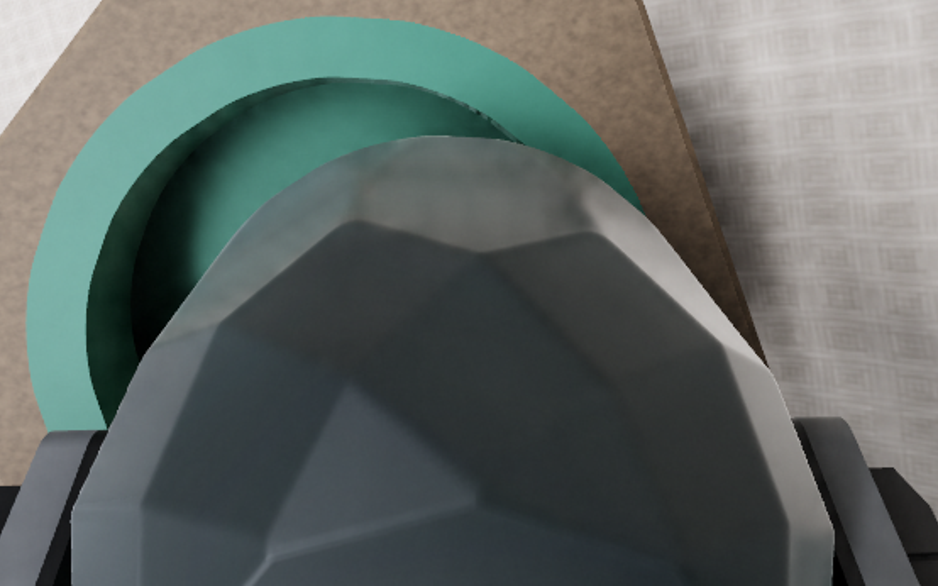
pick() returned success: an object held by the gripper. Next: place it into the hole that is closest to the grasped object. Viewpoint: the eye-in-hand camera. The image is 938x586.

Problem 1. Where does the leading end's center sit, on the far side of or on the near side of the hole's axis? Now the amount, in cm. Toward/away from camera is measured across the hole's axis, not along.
0.3 cm to the far side
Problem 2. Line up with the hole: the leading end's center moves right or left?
Left
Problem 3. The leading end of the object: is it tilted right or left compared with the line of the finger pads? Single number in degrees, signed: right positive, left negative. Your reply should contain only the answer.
-1
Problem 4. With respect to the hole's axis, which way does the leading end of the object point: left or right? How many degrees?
1° left
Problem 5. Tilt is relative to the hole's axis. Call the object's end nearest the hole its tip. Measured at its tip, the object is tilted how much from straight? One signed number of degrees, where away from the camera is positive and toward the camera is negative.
-7°
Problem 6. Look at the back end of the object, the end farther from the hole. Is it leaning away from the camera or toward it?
Away
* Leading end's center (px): (449, 398)
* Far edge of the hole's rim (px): (319, 585)
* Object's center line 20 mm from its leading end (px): (451, 469)
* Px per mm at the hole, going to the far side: 6.5
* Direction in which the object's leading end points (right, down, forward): [-0.05, -0.26, 0.96]
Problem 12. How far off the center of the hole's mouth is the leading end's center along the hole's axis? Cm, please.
Can't tell exactly from nearly end-on: roughly 0.3 to 1.8 cm. A side view would settle it.
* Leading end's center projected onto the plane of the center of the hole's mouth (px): (448, 375)
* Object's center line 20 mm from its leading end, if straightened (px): (452, 449)
